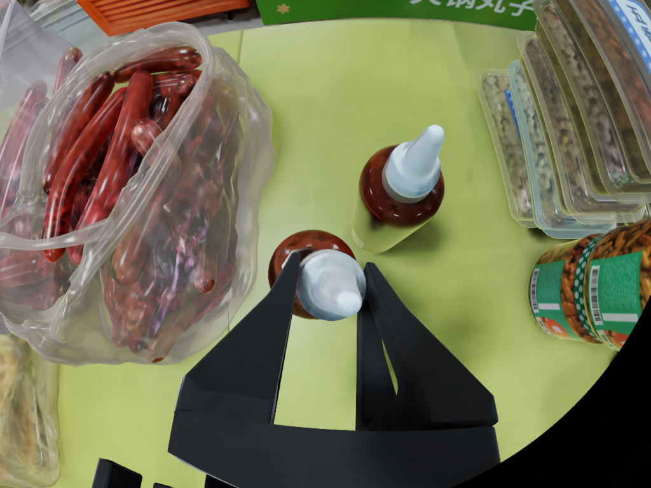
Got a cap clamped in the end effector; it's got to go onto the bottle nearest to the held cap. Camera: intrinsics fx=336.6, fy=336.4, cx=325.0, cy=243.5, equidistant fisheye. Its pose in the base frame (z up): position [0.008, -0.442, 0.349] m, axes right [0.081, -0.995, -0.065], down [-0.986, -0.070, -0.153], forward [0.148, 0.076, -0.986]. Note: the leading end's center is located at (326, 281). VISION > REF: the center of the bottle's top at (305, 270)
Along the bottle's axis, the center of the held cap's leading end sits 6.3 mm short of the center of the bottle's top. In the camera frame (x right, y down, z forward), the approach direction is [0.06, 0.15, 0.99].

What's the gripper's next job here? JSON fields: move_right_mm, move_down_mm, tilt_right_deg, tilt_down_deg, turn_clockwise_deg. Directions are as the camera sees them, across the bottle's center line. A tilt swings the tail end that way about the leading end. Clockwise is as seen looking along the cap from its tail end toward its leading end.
{"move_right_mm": -9.8, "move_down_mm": -5.3, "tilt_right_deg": -9, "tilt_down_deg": -9, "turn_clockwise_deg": 0}
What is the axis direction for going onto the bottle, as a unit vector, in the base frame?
[0.00, 0.00, -1.00]
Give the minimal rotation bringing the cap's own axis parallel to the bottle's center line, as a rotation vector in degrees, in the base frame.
[-10, 8, 0]
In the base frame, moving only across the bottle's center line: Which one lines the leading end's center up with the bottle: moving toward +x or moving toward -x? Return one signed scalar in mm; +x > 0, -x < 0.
4.5
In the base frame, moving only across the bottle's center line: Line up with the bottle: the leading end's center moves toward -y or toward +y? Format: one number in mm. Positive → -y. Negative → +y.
-10.2
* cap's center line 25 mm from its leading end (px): (333, 288)
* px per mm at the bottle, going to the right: 2.2
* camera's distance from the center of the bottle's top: 15.3 cm
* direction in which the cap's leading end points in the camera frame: [-0.10, 0.00, 0.99]
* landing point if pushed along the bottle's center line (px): (327, 281)
